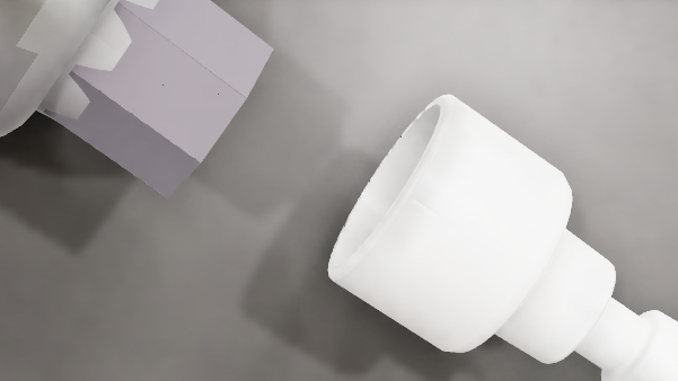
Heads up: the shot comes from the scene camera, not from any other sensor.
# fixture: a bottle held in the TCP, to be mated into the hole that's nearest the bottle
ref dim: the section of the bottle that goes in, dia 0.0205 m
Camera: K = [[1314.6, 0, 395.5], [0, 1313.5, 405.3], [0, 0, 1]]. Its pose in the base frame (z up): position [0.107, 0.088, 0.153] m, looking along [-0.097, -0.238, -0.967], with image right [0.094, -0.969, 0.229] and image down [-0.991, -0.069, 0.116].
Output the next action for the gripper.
Swing the bottle's back end 3° down in the image and 4° away from the camera, pivoting on its leading end. Move the bottle 5 mm up in the image and 7 mm away from the camera. Then push it straight in.

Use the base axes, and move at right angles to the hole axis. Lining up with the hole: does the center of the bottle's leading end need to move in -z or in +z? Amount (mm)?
-z, 6 mm

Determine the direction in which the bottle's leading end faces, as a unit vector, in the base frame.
[-0.48, -0.87, -0.08]

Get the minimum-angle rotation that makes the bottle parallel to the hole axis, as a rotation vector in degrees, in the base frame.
[-4, 2, 2]

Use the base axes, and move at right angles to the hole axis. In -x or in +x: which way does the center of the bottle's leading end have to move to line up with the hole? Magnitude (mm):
+x, 5 mm

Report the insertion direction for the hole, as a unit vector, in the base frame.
[-0.45, -0.89, 0.00]
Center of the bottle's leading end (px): (218, 120)
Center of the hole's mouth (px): (385, 185)
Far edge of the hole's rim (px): (373, 178)
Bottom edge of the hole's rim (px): (334, 265)
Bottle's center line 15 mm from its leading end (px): (106, 39)
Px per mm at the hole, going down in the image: 8.2
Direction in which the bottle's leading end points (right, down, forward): [0.78, 0.53, 0.33]
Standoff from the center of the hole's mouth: 21 mm
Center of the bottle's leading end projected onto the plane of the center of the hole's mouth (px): (373, 221)
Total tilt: 5°
